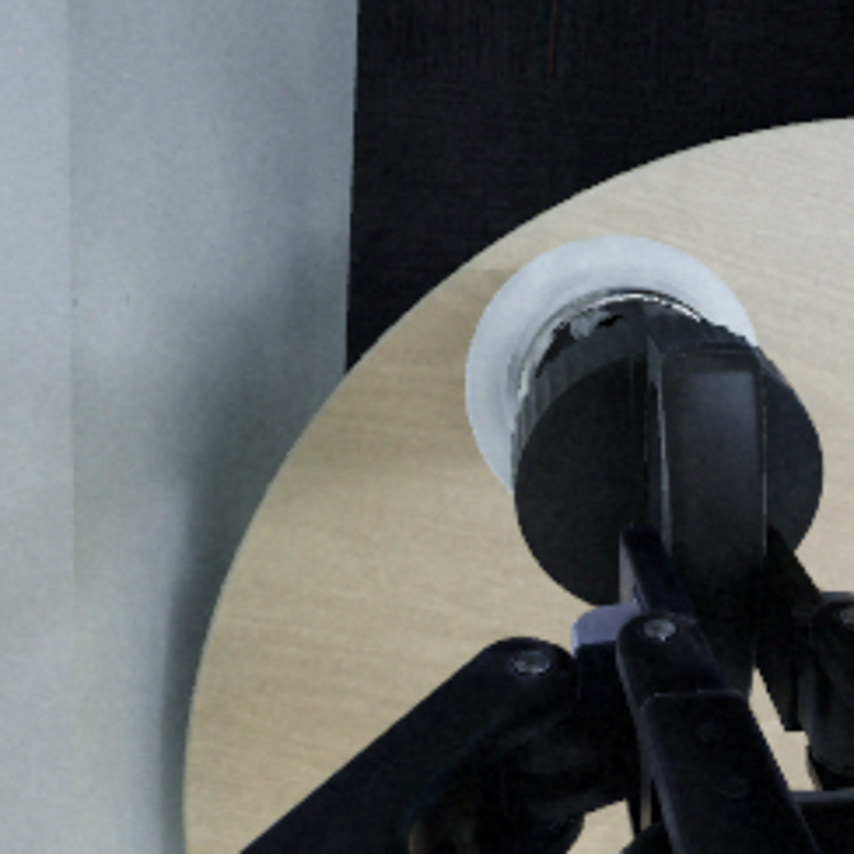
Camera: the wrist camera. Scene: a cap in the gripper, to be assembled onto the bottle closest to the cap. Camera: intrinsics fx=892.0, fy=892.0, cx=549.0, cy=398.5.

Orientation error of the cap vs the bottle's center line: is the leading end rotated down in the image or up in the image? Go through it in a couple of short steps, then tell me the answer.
Leading end at x=654, y=449
50 mm back along its center line: x=698, y=571
If it were straight, that would be at x=698, y=498
The difference has a component of 76.2 px down in the image
At about 5.23 px/mm, that's 76.2 / 5.23 = 14.6 mm
Its back end leans asin(14.6 / 50) = 17° that way, so its leading end points up in the image
So: up

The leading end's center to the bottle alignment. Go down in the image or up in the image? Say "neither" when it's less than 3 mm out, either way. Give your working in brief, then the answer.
Leading end at x=654, y=449, bottle at x=632, y=404
Gap along the axis ≈ 20.4 mm
Pushed straight on, it lands at x=642, y=435
Its miss has a component of 30.5 px down in the image
Scale that way ≈ 3.78 px/mm
Offset = 30.5 / 3.78 = 8.1 mm
So: up

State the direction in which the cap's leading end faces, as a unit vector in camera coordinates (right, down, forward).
[-0.06, -0.41, 0.91]
